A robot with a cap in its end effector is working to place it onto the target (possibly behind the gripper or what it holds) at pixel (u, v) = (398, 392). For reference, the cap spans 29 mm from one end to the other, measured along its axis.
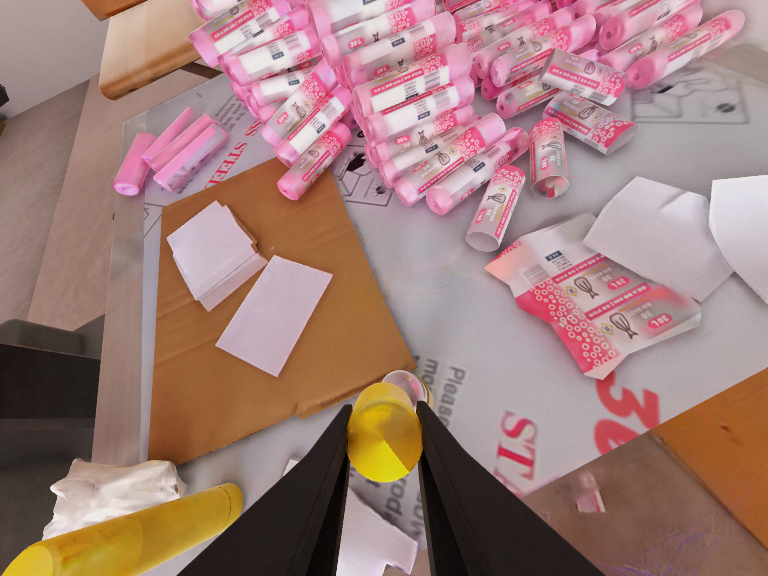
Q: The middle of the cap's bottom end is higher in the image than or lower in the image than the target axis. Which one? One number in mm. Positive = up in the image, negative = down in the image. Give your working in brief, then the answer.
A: Leading end at (383, 413), target at (398, 392)
Gap along the axis ≈ 5.1 mm
Pushed straight on, it lands at (385, 413)
Its miss has a component of 21.4 px down in the image
Scale that way ≈ 2.4 px/mm
Offset = 21.4 / 2.4 = 8.9 mm
=> -8.9
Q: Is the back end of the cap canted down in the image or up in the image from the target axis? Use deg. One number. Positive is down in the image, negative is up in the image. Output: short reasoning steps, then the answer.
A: Leading end at (383, 413)
20 mm back along its center line: (384, 430)
If it were straight, that would be at (372, 413)
The difference has a component of 17.2 px down in the image
At about 3.09 px/mm, that's 17.2 / 3.09 = 5.6 mm
Its back end leans asin(5.6 / 20) = 16° that way, so its leading end points up in the image
=> 16
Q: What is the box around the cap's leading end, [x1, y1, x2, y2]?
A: [353, 382, 413, 445]
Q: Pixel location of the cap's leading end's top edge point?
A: (383, 382)
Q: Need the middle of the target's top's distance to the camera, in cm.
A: 13.2 cm
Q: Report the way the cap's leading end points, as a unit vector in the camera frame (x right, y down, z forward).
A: [-0.01, 0.16, 0.99]
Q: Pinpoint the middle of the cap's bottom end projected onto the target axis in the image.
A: (396, 391)
